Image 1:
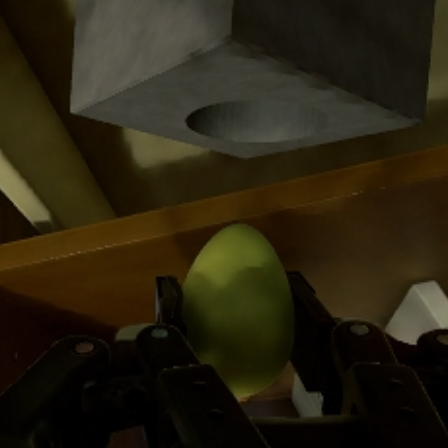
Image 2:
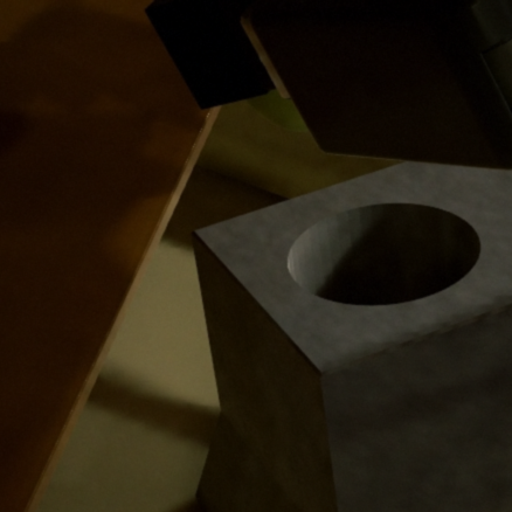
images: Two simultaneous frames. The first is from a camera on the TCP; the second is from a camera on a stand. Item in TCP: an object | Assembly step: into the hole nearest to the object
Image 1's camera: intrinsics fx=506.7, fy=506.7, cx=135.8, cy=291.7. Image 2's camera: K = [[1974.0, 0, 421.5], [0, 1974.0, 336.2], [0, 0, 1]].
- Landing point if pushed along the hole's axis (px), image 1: (246, 137)
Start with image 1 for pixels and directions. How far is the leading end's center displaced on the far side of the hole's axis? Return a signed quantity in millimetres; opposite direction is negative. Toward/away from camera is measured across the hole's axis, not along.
14.4
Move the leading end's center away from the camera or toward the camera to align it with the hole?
Toward
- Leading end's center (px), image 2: (305, 126)
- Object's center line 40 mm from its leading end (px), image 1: (232, 351)
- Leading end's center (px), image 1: (240, 223)
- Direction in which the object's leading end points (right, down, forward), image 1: [0.06, -1.00, -0.04]
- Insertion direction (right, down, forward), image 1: [0.07, -1.00, -0.04]
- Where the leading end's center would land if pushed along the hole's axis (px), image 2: (319, 241)
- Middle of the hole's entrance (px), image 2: (383, 252)
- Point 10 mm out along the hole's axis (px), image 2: (379, 209)
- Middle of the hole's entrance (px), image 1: (255, 123)
